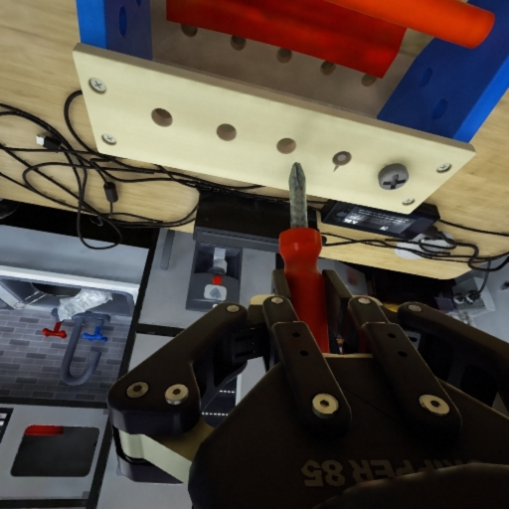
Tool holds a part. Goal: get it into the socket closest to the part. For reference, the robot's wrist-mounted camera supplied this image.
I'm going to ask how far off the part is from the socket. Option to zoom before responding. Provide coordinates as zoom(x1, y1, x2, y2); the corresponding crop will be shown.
zoom(230, 120, 330, 220)
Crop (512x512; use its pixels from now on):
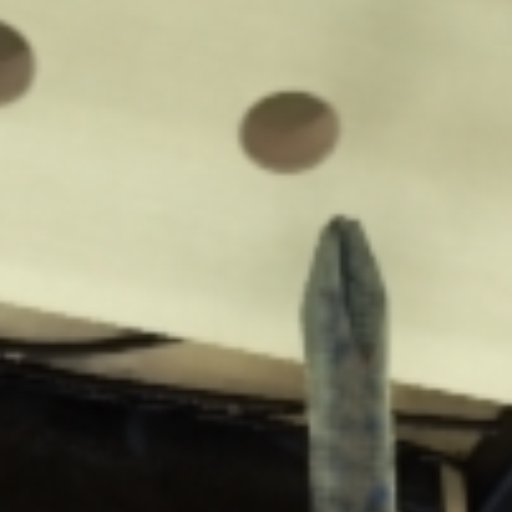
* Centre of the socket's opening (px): [289, 133]
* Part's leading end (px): [341, 224]
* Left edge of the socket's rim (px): [242, 137]
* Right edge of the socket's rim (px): [336, 129]
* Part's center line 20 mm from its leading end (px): [347, 359]
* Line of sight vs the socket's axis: 40°
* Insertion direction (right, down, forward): [0.04, -0.86, 0.50]
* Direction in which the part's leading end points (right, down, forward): [0.02, -0.93, 0.36]
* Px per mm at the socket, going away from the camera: 6.3
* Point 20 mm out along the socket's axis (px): [291, 245]
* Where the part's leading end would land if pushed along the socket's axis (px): [338, 160]
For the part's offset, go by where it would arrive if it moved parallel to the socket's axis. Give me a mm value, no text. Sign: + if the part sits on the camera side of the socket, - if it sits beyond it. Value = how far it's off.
-5.0
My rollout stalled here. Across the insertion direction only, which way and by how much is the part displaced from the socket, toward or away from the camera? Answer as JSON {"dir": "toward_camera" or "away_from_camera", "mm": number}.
{"dir": "away_from_camera", "mm": 5.0}
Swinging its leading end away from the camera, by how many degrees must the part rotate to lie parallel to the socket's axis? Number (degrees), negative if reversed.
+9
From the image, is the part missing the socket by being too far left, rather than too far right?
No
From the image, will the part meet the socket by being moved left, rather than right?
Yes
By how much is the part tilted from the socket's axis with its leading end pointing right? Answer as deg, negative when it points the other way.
0
